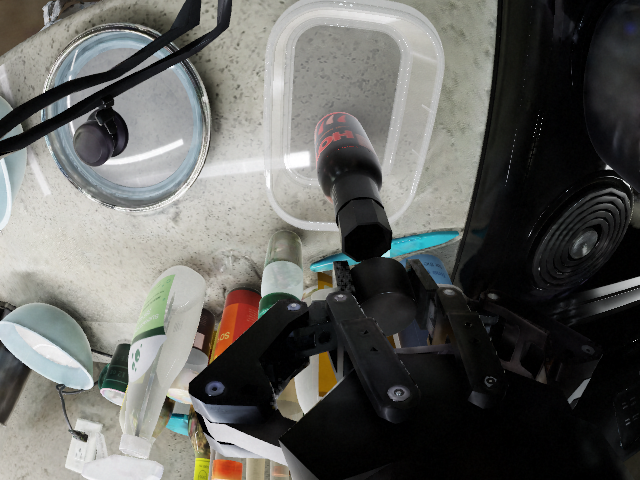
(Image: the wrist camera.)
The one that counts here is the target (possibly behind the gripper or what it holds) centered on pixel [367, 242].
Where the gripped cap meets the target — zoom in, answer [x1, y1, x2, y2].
[300, 170, 450, 320]
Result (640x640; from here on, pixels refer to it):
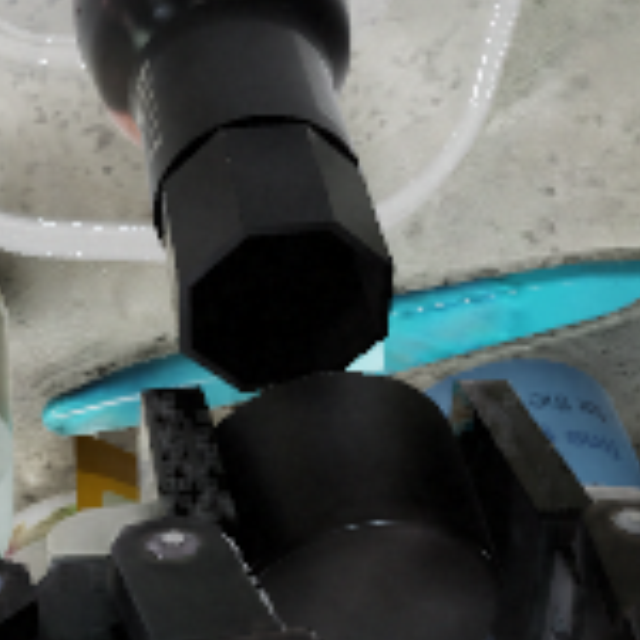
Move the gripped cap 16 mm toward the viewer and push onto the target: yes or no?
No. Swing the gripped cap's rear end 6 degrees away from the viewer, pivoting on its leading end. Then make that move, and guide it straight on.
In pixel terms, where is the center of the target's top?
[286, 311]
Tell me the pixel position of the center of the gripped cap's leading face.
[323, 477]
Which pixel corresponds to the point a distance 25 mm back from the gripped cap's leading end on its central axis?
[358, 623]
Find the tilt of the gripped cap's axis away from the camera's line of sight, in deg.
42 degrees
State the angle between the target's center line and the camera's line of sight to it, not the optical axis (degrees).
41 degrees
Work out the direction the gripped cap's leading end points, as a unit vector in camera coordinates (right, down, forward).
[-0.03, -0.55, 0.83]
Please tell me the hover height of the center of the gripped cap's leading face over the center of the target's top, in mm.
15 mm
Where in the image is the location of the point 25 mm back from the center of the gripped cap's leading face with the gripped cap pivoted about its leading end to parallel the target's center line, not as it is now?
[358, 637]
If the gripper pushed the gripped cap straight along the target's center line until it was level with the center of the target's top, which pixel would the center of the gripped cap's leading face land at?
[305, 397]
